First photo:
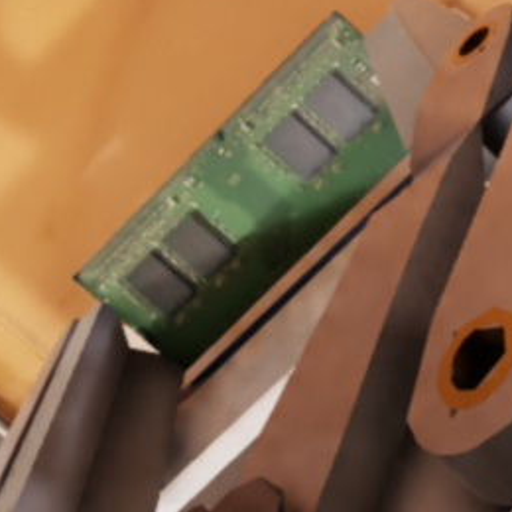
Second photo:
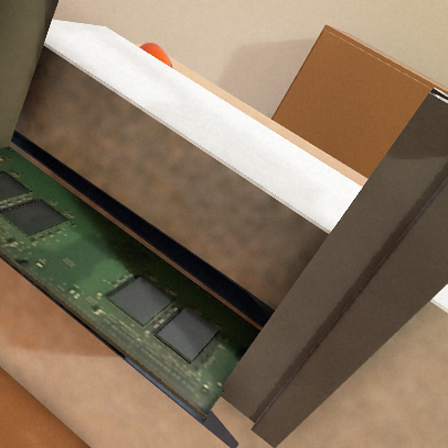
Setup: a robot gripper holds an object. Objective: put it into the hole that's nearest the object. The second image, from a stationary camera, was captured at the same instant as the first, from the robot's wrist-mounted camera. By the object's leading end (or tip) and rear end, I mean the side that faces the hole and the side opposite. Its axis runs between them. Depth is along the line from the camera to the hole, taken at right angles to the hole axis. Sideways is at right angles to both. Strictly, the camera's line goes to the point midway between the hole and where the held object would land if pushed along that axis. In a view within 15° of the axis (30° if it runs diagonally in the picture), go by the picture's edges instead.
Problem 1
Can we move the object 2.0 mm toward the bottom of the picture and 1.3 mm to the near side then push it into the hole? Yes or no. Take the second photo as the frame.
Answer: No. That move goes the wrong way. Shift the object 2.0 mm toward the top of the picture and 1.3 mm to the near side. Then push it straight in.
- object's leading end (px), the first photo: [312, 246]
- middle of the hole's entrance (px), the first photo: [327, 259]
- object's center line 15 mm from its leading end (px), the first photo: [254, 194]
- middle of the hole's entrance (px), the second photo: [133, 219]
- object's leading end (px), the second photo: [125, 233]
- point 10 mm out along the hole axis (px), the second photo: [106, 231]
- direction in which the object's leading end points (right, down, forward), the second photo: [0.43, -0.23, 0.87]
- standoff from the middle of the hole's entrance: 2.8 mm
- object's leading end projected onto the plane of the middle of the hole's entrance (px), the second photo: [132, 230]
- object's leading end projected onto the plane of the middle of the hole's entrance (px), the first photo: [323, 256]

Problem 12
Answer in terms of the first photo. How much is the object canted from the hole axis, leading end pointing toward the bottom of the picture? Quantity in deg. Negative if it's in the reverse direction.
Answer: -1
